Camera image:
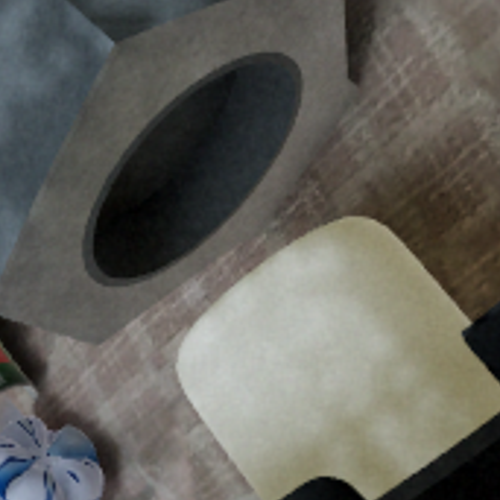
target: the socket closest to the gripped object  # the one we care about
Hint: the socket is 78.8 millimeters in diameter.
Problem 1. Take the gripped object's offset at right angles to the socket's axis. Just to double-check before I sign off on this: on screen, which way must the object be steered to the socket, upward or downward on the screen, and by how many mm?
Upward, 10.1 mm

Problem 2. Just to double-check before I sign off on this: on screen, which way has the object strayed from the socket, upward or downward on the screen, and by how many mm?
Downward, 10.1 mm

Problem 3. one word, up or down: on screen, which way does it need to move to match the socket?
up

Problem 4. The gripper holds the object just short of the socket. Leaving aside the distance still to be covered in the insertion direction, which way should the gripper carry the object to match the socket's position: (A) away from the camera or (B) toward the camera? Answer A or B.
B

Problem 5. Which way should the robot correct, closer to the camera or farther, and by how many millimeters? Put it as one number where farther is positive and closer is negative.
-5.6 mm

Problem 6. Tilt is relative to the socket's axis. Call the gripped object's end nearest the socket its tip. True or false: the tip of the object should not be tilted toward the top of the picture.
True

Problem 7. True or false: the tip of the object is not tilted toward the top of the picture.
False
